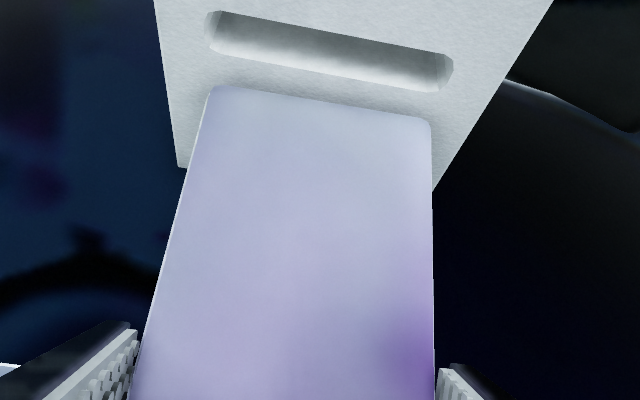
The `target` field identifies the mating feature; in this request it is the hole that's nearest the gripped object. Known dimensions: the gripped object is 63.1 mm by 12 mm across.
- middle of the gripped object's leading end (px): (321, 108)
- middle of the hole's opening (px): (330, 54)
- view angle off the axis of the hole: 37 degrees

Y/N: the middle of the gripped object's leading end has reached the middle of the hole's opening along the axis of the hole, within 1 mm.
yes
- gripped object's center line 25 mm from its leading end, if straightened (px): (314, 177)
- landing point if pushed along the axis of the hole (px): (322, 106)

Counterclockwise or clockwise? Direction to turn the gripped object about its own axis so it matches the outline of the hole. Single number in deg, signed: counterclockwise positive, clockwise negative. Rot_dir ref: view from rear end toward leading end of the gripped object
0

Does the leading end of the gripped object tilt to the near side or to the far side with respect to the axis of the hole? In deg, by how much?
8 degrees to the near side

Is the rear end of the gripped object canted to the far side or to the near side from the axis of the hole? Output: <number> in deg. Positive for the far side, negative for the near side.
8

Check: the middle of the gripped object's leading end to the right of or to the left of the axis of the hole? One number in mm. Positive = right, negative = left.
-1

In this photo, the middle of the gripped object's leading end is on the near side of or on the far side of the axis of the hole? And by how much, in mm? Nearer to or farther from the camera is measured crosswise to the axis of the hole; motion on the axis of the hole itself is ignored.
18 mm to the far side

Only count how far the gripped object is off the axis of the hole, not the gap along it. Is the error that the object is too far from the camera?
Yes

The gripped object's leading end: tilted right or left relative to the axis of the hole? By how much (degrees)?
0 degrees
